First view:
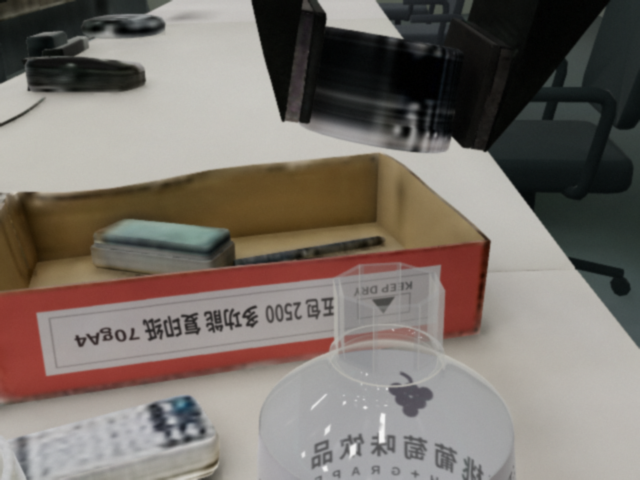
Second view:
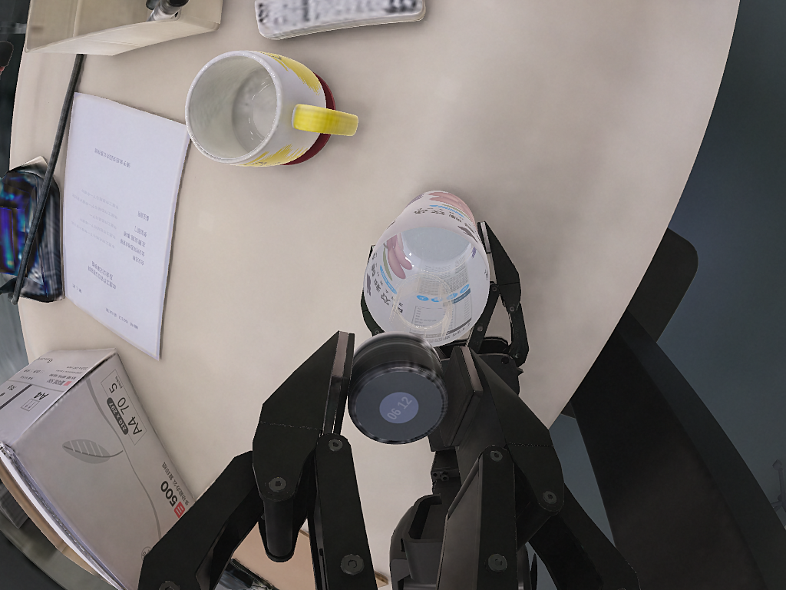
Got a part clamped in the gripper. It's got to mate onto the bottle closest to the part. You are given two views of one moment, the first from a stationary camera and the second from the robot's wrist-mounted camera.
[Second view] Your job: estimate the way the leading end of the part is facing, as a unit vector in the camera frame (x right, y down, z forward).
[-0.07, -0.33, 0.94]
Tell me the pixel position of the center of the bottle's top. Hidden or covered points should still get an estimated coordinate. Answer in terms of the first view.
(388, 283)
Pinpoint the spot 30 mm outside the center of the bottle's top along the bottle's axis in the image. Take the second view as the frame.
(412, 358)
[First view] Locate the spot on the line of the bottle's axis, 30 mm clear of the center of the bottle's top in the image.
(390, 158)
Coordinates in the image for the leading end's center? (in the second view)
(394, 373)
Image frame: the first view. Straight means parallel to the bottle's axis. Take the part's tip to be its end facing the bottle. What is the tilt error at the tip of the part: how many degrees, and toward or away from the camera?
7.9° toward the camera
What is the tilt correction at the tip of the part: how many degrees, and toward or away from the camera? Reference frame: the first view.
7.9° away from the camera
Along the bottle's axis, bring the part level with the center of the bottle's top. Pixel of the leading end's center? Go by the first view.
(372, 292)
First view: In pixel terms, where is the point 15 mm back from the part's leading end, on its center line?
(387, 64)
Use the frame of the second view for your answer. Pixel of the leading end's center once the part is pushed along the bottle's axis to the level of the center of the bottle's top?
(407, 325)
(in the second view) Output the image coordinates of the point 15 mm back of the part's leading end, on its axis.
(398, 398)
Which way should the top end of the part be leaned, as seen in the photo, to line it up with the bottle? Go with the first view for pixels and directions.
Left
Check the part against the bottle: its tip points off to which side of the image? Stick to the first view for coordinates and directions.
Left
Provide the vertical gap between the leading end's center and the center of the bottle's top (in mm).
36.1
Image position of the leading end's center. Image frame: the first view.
(373, 136)
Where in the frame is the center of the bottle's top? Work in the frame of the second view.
(419, 320)
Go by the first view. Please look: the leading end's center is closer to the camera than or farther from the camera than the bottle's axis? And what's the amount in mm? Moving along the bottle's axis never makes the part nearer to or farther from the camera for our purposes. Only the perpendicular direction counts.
4.7 mm closer
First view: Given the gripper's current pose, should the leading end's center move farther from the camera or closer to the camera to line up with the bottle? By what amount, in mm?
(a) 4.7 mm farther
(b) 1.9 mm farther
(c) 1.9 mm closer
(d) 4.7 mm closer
a
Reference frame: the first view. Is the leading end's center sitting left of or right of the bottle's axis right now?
Left
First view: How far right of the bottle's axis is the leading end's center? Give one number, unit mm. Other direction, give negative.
-3.6
